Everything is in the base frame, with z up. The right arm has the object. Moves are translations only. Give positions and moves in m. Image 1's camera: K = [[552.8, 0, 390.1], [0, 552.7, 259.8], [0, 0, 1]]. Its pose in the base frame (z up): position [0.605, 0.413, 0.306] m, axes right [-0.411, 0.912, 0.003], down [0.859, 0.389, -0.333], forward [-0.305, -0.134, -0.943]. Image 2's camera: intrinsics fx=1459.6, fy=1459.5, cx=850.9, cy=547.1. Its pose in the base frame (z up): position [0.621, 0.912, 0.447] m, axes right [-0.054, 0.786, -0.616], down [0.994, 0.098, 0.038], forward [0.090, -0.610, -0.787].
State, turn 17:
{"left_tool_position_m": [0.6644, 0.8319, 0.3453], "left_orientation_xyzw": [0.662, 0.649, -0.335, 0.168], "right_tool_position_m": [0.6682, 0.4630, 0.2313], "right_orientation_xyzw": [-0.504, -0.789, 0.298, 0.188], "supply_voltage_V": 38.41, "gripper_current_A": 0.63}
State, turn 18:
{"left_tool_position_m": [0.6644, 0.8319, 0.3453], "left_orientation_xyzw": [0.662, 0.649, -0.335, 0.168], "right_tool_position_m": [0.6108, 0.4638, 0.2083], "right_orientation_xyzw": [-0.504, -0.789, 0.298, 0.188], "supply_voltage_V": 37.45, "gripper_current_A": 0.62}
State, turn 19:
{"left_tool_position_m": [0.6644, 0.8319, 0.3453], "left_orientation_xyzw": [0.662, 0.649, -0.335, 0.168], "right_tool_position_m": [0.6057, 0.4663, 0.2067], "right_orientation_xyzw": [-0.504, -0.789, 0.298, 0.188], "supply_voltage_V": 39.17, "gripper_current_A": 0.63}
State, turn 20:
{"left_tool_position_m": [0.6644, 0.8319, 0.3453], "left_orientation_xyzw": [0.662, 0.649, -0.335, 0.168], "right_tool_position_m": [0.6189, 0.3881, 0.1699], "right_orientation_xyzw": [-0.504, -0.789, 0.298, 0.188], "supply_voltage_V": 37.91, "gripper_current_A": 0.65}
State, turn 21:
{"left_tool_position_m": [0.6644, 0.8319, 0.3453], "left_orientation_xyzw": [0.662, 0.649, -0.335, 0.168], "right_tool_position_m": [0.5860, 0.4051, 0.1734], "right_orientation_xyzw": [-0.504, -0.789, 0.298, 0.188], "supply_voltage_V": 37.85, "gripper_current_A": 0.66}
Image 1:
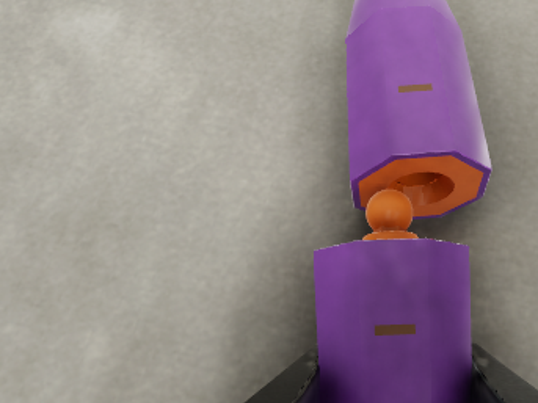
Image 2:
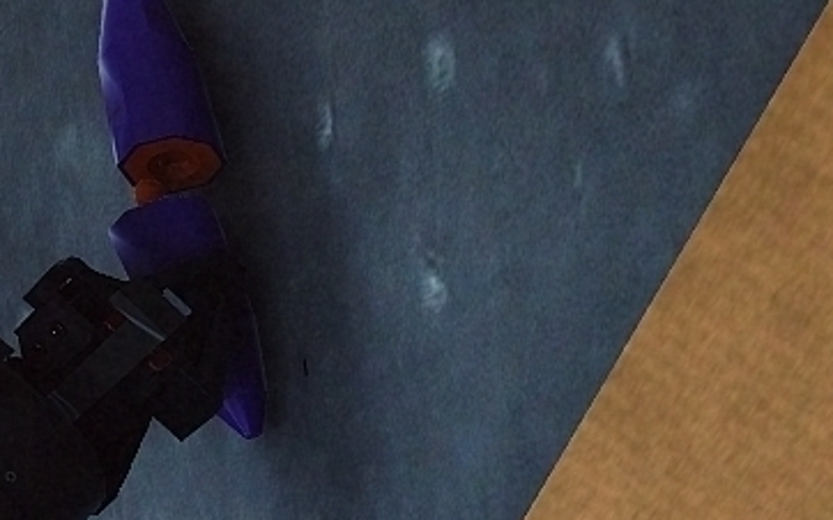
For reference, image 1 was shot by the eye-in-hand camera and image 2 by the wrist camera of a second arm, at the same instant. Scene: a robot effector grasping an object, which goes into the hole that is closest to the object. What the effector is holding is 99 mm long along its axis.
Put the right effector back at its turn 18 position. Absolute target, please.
[0.6108, 0.4638, 0.2083]

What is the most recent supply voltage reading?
37.85 V

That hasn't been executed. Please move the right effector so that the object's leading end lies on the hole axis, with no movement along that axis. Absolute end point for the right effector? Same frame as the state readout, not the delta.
[0.5822, 0.4122, 0.1662]
